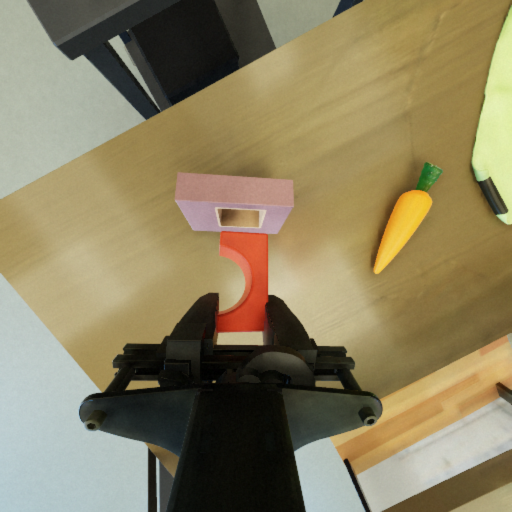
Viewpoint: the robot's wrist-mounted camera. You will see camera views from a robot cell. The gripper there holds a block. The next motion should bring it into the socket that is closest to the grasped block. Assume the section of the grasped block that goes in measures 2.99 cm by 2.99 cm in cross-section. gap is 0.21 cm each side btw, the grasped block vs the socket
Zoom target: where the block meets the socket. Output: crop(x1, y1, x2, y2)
crop(140, 120, 380, 360)
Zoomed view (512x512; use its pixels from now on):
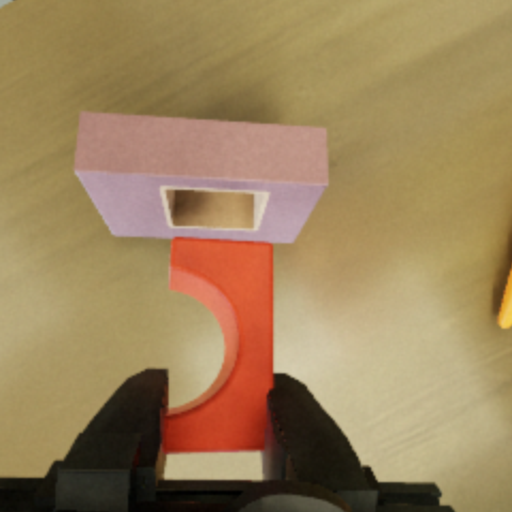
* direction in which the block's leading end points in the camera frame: [0.00, -0.98, 0.21]
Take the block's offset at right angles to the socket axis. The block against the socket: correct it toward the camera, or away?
away
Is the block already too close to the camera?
Yes
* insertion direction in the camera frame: [0.01, -0.97, 0.23]
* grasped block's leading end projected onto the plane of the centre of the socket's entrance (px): x=219, y=185
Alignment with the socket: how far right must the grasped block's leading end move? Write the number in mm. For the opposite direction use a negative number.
-1.6
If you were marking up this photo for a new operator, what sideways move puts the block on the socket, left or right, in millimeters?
Left, 1.6 mm
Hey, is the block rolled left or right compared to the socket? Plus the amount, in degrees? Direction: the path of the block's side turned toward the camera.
right, 6 degrees
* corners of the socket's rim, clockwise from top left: x=164, y=188, x=264, y=193, x=254, y=229, x=172, y=225
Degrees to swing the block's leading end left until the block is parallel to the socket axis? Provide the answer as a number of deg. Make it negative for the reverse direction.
-1
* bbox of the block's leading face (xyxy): [169, 234, 274, 267]
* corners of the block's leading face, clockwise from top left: x=171, y=234, x=274, y=241, x=253, y=267, x=169, y=263
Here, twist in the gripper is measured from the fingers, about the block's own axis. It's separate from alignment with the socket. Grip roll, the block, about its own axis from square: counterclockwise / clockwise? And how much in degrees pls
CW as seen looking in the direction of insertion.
clockwise, 7 degrees
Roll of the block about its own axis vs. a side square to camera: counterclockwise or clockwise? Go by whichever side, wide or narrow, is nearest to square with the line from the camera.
clockwise
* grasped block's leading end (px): x=217, y=253
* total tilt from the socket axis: 1 degree
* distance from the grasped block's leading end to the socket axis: 21.3 mm
